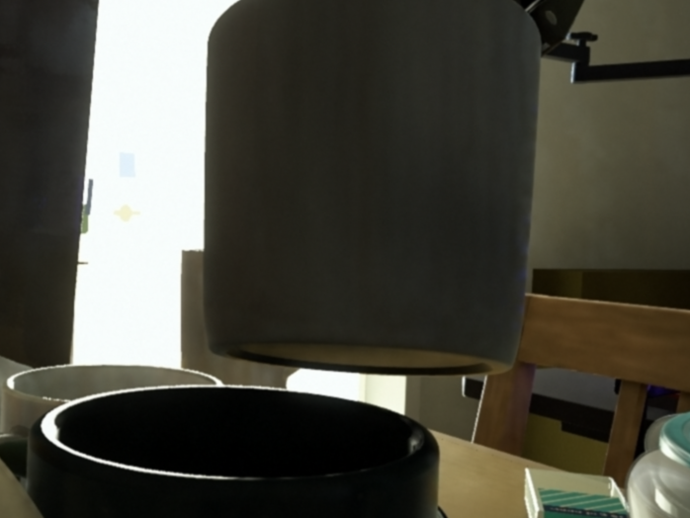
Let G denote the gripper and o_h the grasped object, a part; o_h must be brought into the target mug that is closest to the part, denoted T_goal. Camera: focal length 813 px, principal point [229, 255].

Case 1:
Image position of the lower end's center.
[355, 362]
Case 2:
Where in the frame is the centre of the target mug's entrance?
[233, 422]
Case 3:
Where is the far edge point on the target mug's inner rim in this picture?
[246, 388]
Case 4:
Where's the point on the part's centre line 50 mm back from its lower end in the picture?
[364, 173]
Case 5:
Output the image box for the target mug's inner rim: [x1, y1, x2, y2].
[50, 387, 416, 477]
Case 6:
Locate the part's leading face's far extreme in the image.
[346, 373]
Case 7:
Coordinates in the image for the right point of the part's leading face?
[509, 372]
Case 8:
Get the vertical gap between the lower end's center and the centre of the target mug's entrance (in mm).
14 mm
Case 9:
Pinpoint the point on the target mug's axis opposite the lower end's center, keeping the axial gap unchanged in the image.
[235, 365]
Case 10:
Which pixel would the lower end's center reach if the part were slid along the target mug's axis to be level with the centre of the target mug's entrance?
[353, 415]
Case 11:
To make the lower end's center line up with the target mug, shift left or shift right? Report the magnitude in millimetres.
Left, 29 mm
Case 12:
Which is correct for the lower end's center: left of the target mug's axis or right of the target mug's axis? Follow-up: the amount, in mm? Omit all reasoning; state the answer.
Right, 29 mm
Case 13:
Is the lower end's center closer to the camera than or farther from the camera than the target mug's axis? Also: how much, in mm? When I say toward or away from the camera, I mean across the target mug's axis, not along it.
Farther, 14 mm
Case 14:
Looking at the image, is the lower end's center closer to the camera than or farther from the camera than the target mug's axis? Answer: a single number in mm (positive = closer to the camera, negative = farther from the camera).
-14
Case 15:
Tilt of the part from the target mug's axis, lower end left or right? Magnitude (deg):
Left, 1°
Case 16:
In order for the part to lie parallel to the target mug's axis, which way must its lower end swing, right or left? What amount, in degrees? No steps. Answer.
Right, 1°
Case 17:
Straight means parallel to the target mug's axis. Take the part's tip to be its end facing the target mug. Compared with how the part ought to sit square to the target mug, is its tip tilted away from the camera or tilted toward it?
Toward it
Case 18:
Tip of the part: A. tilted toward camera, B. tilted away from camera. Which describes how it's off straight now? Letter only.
A
